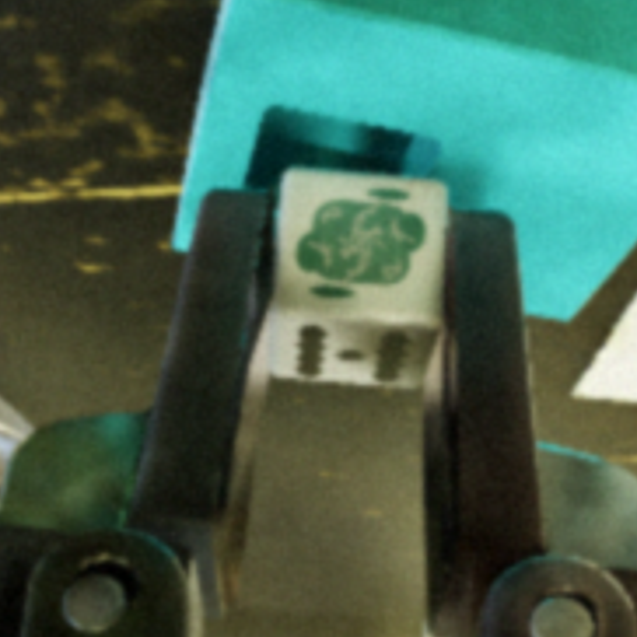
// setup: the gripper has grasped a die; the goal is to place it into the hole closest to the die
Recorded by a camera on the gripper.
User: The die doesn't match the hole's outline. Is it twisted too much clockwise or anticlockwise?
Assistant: anticlockwise

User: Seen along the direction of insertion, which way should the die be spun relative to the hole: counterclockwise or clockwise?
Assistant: It should be spun clockwise.

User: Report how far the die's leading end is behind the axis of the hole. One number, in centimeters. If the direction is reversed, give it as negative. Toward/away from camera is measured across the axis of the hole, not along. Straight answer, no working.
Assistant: +0.2

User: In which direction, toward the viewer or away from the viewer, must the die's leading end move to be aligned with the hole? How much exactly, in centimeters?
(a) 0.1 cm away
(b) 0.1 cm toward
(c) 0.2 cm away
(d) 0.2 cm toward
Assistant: d

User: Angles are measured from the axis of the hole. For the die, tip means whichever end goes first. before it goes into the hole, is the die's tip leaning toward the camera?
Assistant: yes

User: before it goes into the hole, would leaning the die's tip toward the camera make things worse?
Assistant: yes

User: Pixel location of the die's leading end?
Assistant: [360, 209]

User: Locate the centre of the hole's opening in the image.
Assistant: [336, 173]

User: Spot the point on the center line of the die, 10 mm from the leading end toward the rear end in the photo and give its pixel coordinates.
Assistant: [355, 298]

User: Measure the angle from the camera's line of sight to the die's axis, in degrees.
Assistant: 60°

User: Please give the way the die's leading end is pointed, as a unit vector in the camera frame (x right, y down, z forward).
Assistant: [0.04, -0.84, 0.55]

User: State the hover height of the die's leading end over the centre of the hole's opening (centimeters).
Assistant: 0.3 cm

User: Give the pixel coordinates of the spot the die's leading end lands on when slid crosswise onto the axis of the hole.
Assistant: [334, 197]

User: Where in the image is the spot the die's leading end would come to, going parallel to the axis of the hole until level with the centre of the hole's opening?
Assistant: [362, 185]
